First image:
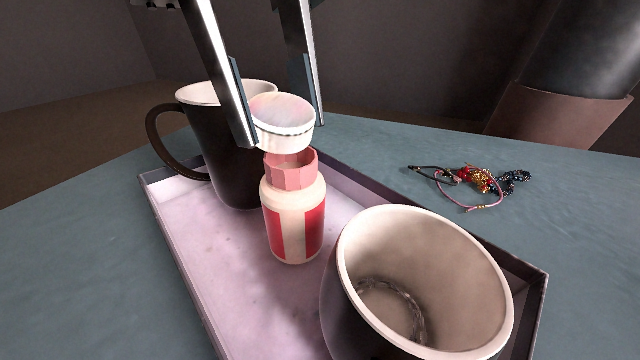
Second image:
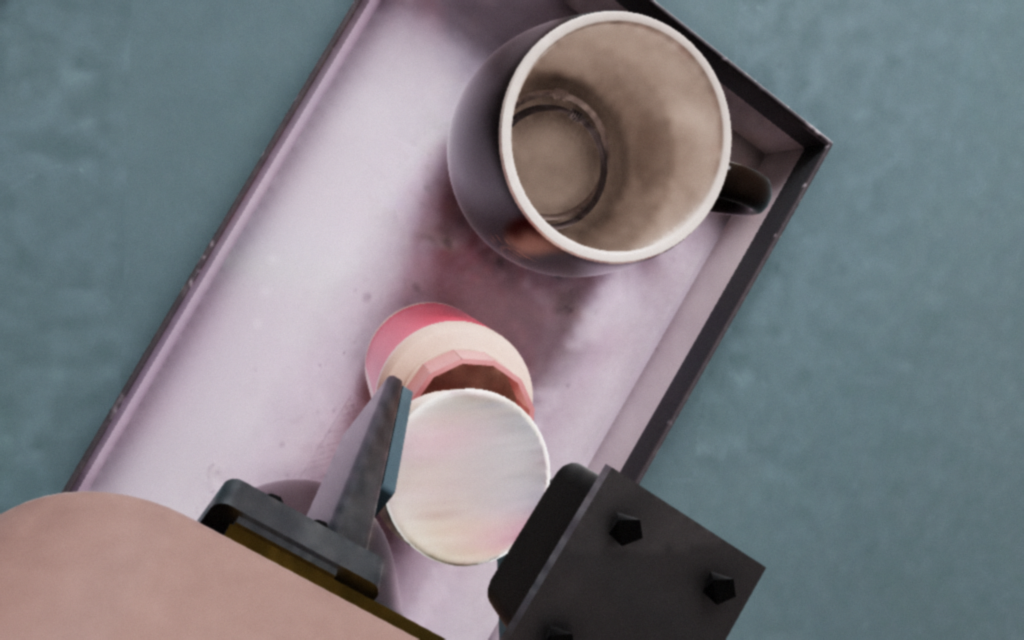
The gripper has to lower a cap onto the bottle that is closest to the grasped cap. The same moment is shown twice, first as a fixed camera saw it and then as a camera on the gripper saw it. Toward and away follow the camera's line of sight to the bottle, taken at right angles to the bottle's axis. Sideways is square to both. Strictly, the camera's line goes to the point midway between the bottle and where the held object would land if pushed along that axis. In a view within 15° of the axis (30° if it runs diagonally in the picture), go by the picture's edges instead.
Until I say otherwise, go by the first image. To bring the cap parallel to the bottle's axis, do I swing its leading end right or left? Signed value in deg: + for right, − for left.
+7.9
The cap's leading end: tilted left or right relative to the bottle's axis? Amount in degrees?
left, 7.9°
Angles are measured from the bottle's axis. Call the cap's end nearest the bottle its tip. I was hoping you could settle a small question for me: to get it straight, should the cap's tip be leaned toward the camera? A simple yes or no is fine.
Yes
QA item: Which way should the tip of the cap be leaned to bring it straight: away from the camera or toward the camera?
The tip should be leaned 13.1° toward the camera.
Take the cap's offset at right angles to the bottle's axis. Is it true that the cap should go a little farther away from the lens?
No
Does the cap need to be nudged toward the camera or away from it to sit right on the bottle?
Toward it
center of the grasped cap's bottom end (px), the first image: [280, 134]
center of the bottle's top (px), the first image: [290, 155]
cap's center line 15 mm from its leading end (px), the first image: [281, 114]
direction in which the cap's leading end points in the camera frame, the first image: [-0.19, 0.64, 0.74]
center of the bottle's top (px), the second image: [471, 422]
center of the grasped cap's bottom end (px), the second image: [448, 470]
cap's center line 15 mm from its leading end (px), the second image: [466, 475]
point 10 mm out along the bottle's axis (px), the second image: [479, 432]
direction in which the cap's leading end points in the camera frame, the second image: [-0.37, 0.11, 0.92]
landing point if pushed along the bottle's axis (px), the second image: [442, 459]
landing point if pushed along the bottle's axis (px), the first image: [281, 147]
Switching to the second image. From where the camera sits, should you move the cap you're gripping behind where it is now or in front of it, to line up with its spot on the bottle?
In front
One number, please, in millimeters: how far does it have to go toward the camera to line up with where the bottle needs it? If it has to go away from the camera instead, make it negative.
+4.3 mm
